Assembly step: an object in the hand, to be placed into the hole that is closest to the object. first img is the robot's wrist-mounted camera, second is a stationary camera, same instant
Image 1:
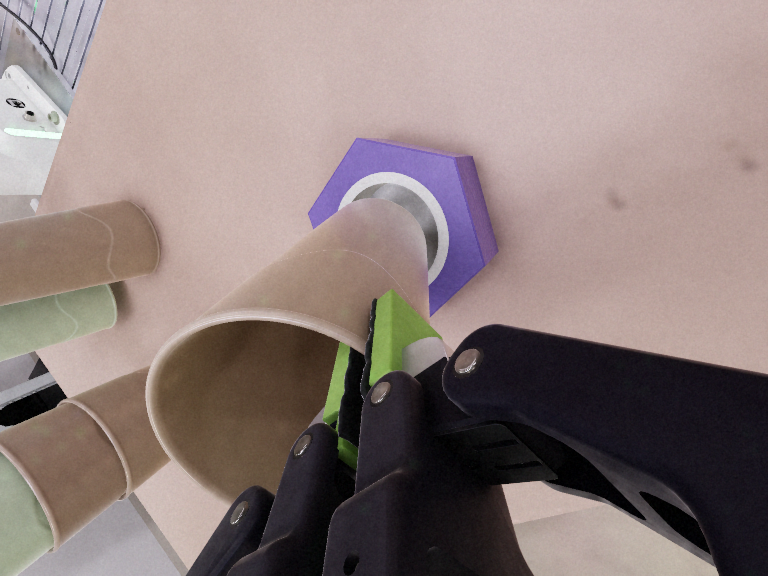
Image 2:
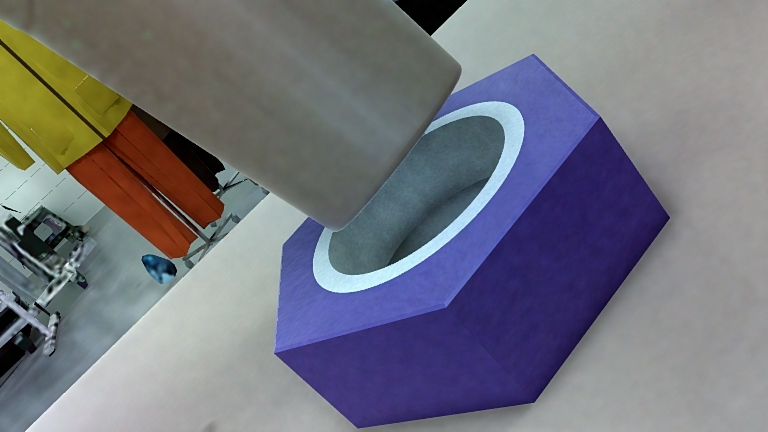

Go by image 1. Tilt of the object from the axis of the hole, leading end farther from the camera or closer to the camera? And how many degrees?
13° farther
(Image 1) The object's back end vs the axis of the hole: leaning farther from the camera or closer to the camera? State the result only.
closer
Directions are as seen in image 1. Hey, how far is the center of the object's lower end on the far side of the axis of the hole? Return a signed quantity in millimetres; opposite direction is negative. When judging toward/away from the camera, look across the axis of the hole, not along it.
5.0
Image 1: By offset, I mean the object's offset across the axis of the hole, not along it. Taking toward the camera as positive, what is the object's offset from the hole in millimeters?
-5.0 mm
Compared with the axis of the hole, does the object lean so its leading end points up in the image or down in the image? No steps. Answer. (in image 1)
up
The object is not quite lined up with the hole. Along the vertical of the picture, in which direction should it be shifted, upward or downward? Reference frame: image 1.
Upward
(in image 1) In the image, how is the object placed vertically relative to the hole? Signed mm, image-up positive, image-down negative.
-2.9 mm
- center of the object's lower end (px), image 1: (375, 247)
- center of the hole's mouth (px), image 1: (388, 237)
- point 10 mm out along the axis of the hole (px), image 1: (381, 240)
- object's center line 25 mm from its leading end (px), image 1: (368, 262)
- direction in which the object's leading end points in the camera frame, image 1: [0.15, -0.45, 0.88]
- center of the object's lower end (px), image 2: (399, 151)
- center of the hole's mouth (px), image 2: (412, 191)
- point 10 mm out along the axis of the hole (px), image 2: (393, 169)
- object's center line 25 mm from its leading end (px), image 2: (336, 103)
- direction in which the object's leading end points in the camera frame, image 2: [0.79, 0.60, 0.12]
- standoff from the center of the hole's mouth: 12.3 mm
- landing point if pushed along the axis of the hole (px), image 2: (421, 178)
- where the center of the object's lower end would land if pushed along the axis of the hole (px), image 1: (384, 243)
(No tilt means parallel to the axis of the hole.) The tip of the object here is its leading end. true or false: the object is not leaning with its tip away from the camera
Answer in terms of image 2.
true
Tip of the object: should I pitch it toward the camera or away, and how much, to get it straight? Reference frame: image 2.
Away, 16°
